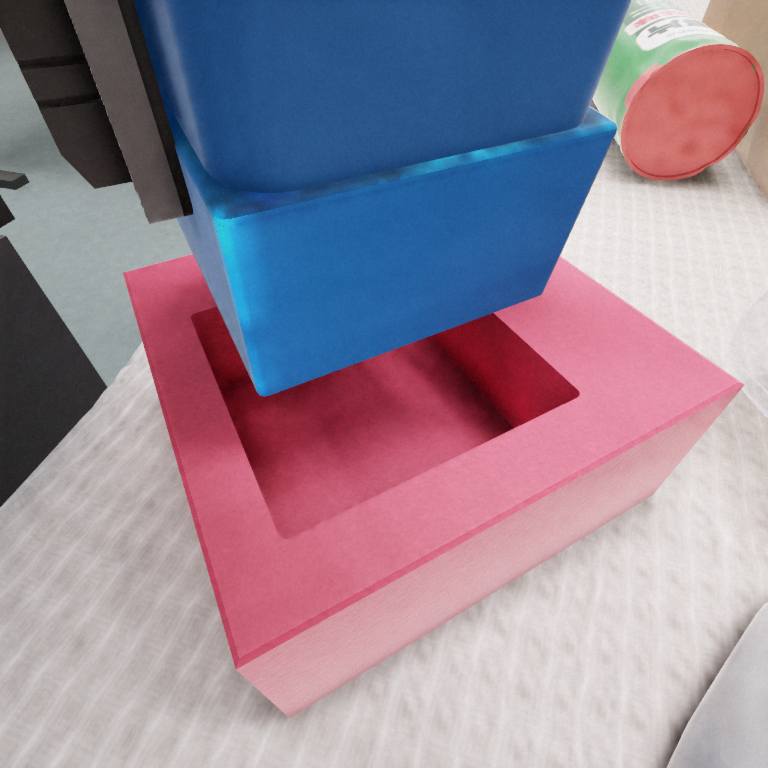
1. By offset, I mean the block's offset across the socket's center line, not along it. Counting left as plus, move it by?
-3.4 mm

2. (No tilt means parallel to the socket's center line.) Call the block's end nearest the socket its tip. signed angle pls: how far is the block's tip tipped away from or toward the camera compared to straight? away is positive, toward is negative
+6°

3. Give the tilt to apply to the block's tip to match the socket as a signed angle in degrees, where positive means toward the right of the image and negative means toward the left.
+4°

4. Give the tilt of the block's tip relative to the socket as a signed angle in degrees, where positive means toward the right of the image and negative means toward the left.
-4°

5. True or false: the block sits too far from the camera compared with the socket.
True

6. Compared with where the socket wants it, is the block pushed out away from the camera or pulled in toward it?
Pushed out
